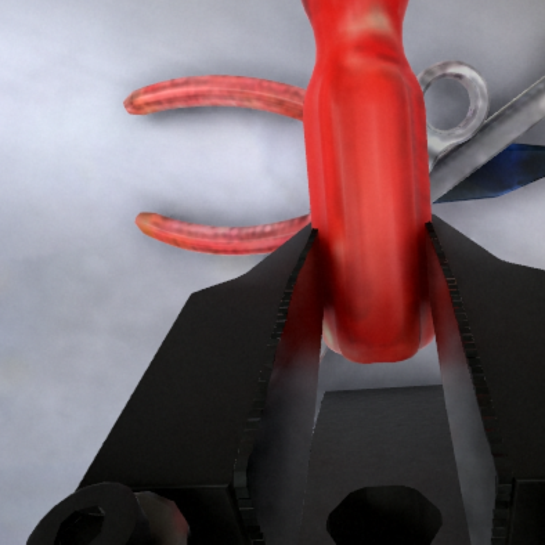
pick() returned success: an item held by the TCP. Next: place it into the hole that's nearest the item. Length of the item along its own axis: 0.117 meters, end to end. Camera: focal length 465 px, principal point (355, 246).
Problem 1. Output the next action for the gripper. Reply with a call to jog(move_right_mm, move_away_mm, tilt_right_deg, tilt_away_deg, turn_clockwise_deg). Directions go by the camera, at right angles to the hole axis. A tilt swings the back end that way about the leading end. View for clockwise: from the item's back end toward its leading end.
jog(-1.8, 2.0, -1, 0, 0)
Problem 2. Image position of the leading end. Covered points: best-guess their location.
(380, 353)
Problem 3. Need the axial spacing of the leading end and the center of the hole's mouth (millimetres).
33.4 mm
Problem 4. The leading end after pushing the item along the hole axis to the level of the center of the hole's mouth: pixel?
(393, 526)
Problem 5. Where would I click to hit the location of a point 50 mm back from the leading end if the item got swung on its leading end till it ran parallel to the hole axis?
(358, 70)
